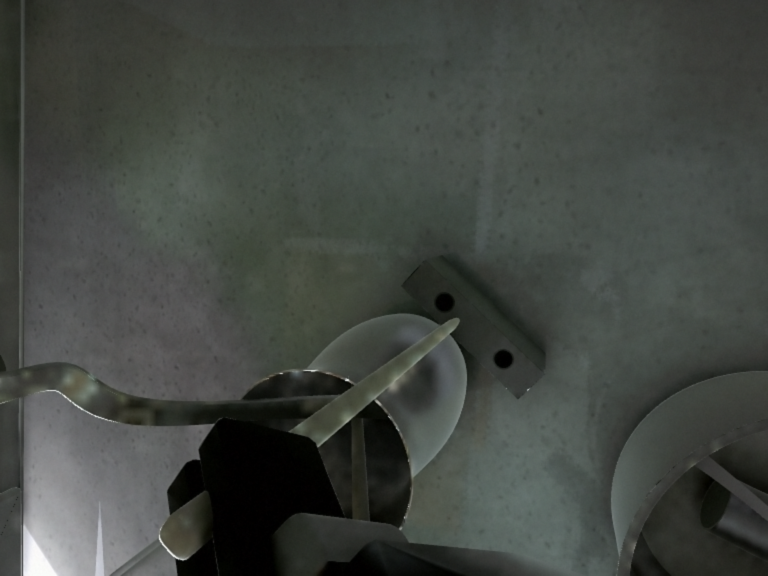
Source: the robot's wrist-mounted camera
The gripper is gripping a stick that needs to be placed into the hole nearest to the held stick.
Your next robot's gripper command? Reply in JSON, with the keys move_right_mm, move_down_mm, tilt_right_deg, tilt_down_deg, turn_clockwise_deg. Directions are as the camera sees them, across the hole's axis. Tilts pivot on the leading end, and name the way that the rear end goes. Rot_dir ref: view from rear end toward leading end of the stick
{"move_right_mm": -8.8, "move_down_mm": -7.8, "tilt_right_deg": 2, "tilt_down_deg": 1, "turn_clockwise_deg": 0}

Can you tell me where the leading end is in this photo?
(457, 320)

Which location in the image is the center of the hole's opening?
(444, 302)

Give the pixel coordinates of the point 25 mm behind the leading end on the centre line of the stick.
(448, 327)

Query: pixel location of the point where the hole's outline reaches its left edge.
(435, 302)

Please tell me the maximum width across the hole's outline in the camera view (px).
18

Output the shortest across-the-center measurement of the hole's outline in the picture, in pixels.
17

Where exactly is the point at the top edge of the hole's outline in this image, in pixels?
(444, 293)

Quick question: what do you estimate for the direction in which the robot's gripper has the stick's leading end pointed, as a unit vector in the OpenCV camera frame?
[0.30, -0.09, 0.95]

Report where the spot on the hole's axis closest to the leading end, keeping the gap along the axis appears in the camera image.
(441, 304)

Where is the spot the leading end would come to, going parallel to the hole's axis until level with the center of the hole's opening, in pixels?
(460, 317)
